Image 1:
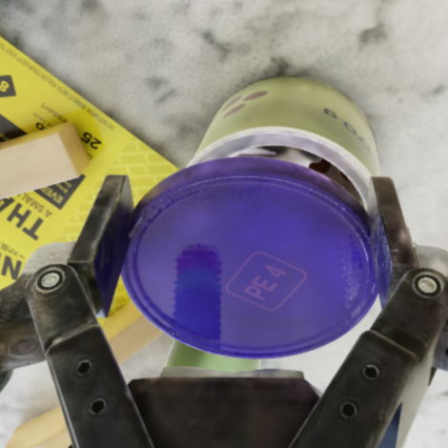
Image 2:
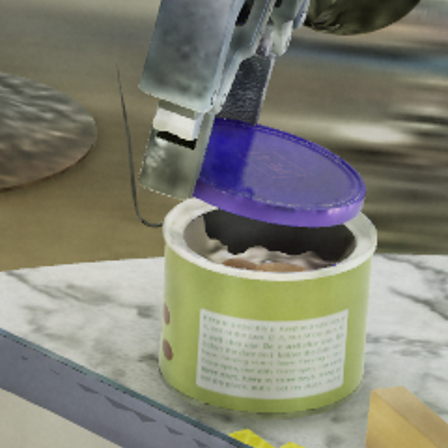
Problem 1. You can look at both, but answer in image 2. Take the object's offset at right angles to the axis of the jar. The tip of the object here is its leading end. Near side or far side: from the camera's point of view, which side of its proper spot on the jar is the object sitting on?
Near side

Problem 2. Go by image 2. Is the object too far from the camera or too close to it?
Too close to the camera, by 4.6 mm.

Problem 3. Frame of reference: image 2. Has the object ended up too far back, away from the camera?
No

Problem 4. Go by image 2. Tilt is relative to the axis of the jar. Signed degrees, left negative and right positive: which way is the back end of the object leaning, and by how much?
+12°

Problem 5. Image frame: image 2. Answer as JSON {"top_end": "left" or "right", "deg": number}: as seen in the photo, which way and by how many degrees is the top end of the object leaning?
{"top_end": "right", "deg": 12}

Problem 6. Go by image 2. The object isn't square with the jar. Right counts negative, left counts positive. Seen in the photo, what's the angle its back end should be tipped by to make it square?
12°

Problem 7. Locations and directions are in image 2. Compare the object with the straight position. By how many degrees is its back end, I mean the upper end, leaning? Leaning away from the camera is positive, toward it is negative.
+2°

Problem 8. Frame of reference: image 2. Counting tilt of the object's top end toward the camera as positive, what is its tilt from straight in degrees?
-2°

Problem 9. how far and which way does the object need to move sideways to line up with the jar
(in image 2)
6.7 mm right

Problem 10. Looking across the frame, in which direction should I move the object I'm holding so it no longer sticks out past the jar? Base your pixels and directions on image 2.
To the right.

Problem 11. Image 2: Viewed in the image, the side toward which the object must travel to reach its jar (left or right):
Right
